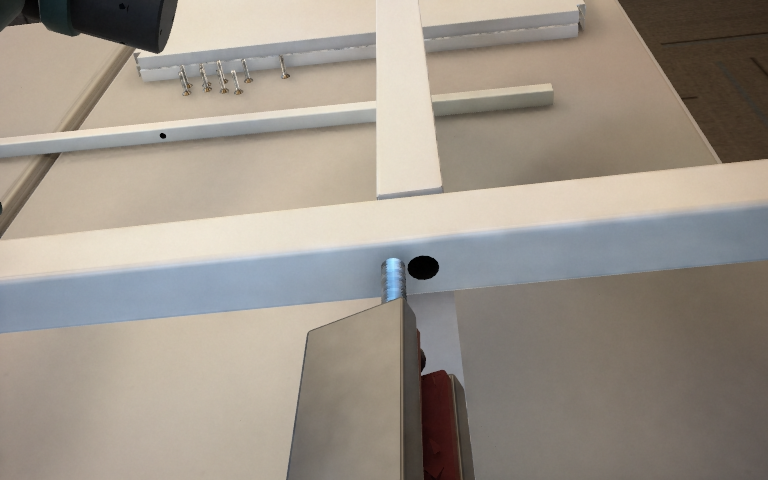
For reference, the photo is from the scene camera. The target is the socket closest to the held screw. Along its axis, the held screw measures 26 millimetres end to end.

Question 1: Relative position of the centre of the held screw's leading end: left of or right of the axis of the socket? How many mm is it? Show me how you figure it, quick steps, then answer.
Leading end at [393, 265], socket at [423, 267]
Gap along the axis ≈ 1.7 mm
Pushed straight in, it lands at [393, 260]
Its miss has a component of 29.9 px left
Scale that way ≈ 5.0 px/mm
Offset = 29.9 / 5.0 = 6.0 mm
=> Left, 6.0 mm
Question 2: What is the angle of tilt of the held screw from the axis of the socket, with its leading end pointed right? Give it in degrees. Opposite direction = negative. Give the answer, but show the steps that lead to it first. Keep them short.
Leading end at [393, 265]
10 mm back along its center line: [394, 300]
If it were straight, that would be at [394, 299]
The difference has a component of 0.2 px left
At about 5.35 px/mm, that's 0.2 / 5.35 = 0.0 mm
Its back end leans asin(0.0 / 10) = 0° that way
=> 0
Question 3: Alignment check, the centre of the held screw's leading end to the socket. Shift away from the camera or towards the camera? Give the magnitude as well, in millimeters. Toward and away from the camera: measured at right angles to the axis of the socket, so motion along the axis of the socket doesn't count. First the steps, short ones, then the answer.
Leading end at [393, 265], socket at [423, 267]
Gap along the axis ≈ 1.7 mm
Pushed straight in, it lands at [393, 260]
Its miss has a component of 9.2 px towards the camera
Scale that way ≈ 3.85 px/mm
Offset = 9.2 / 3.85 = 2.4 mm
=> Away, 2.4 mm
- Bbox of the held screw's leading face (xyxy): [381, 256, 405, 274]
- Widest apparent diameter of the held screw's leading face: 24 px
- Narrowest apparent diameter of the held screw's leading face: 18 px
